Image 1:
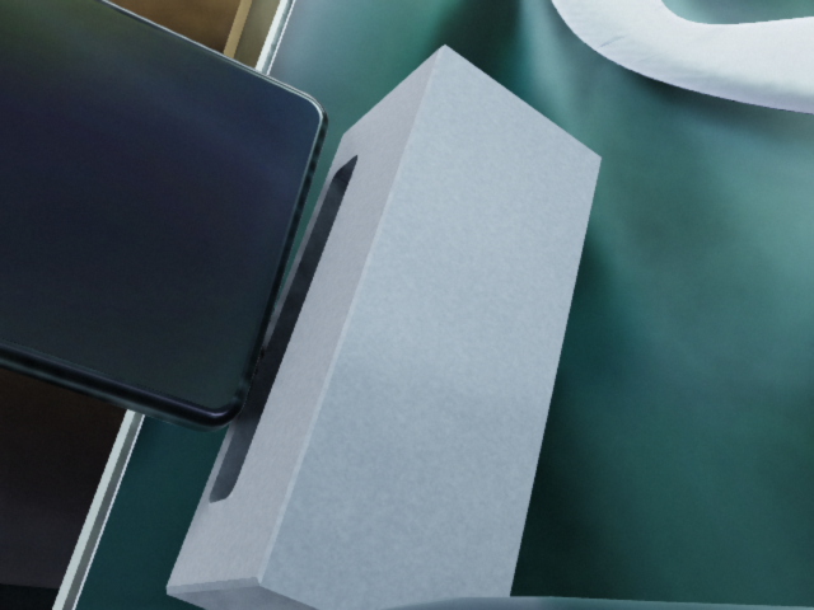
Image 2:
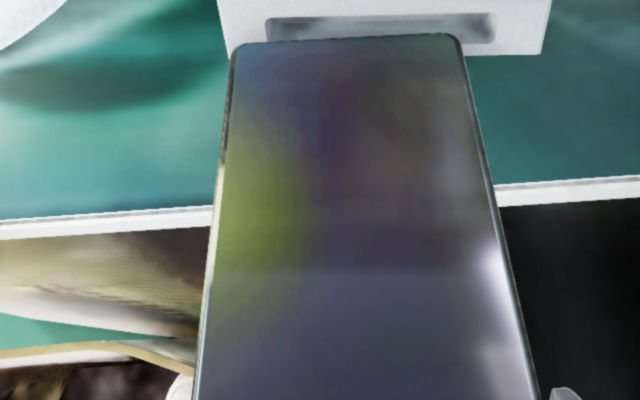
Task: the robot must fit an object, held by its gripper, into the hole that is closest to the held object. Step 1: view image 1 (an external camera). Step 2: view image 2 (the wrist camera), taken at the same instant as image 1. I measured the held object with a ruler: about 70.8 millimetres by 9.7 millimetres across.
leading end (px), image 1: (284, 262)
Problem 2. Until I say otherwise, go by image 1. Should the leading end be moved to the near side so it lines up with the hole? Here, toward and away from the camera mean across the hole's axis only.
yes
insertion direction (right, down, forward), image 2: [0.08, -0.72, 0.69]
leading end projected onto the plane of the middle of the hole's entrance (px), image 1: (300, 271)
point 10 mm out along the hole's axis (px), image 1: (241, 288)
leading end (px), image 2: (344, 46)
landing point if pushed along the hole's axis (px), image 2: (345, 40)
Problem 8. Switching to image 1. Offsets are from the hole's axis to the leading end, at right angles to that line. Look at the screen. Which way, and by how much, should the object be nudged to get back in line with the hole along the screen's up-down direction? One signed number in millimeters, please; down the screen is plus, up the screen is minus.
+8.0 mm
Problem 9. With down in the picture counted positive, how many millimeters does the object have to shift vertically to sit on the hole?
8.0 mm
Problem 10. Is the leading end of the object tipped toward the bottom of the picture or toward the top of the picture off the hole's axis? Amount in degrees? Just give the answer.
7° up
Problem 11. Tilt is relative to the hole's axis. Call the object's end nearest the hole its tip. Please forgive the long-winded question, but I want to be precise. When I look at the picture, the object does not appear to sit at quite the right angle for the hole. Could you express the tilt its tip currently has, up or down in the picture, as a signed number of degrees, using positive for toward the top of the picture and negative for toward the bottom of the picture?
+7°
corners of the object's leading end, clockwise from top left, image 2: (237, 40), (452, 29), (449, 52), (241, 63)
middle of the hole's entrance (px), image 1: (289, 314)
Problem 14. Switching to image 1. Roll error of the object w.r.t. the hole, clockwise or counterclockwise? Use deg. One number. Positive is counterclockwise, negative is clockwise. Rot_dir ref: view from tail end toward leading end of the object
-1
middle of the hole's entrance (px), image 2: (379, 30)
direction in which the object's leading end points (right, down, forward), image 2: [-0.01, -0.80, 0.59]
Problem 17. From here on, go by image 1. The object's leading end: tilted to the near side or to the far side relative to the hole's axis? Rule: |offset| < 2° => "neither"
near side
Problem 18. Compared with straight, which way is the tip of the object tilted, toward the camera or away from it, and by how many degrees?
Toward the camera, 5°
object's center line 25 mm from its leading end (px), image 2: (347, 103)
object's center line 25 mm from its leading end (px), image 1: (156, 211)
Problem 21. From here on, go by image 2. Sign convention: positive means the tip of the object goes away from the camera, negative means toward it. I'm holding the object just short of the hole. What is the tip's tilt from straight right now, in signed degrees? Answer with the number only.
-7
